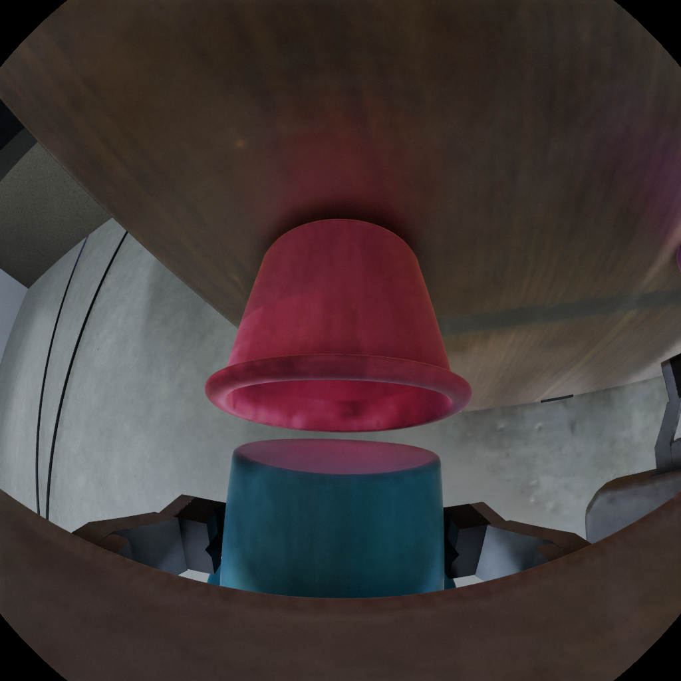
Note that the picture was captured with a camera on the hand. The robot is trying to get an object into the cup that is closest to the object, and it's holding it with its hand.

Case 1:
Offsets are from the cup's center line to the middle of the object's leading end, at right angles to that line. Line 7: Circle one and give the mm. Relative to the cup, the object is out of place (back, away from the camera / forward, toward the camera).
Back, away from the camera, 5 mm
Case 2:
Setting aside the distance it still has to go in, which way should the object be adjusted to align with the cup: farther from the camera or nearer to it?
Nearer
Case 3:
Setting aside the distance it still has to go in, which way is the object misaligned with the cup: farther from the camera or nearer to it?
Farther
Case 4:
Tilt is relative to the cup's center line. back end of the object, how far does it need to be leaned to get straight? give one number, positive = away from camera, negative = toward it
-14°
